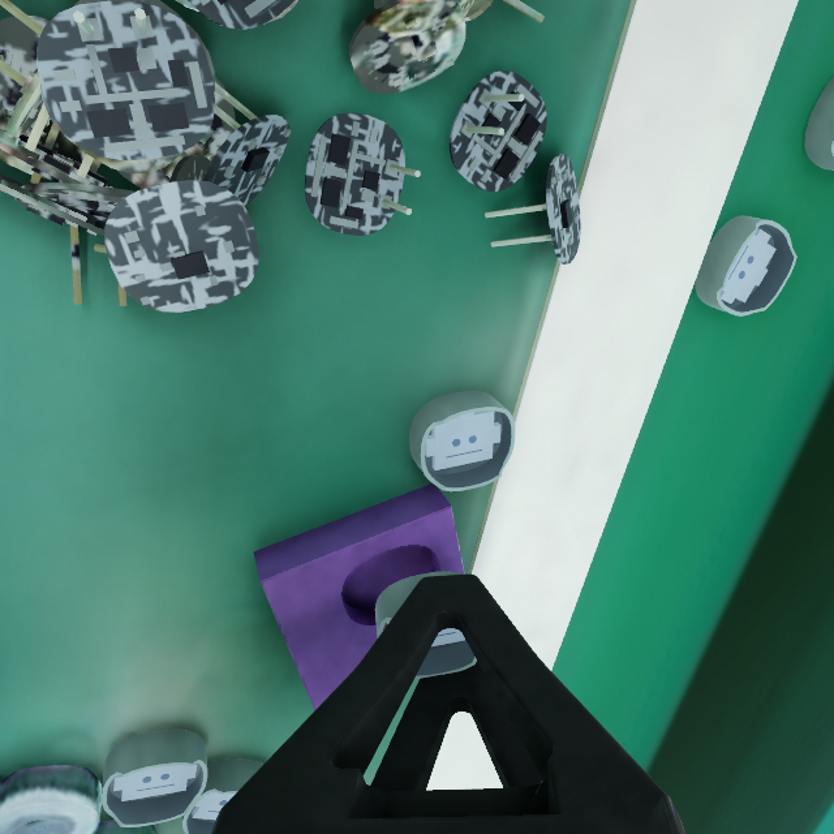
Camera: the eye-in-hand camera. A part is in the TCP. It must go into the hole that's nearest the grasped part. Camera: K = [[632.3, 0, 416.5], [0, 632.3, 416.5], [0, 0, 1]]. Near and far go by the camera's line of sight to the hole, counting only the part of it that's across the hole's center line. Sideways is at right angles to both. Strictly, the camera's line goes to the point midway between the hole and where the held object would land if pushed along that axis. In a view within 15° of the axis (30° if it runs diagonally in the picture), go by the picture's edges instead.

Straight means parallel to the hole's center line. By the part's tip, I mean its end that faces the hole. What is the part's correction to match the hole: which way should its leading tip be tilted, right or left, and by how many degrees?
Left, 13.6 degrees

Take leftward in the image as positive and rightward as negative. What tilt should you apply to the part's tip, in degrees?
13.6°

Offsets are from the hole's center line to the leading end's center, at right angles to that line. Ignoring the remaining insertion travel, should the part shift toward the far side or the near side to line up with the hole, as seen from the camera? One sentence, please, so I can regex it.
It should shift toward the far side.

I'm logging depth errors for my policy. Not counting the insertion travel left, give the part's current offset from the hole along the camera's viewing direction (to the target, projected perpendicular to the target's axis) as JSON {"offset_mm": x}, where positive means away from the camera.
{"offset_mm": -1.4}

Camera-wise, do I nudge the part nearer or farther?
farther

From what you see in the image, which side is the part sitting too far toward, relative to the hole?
The right
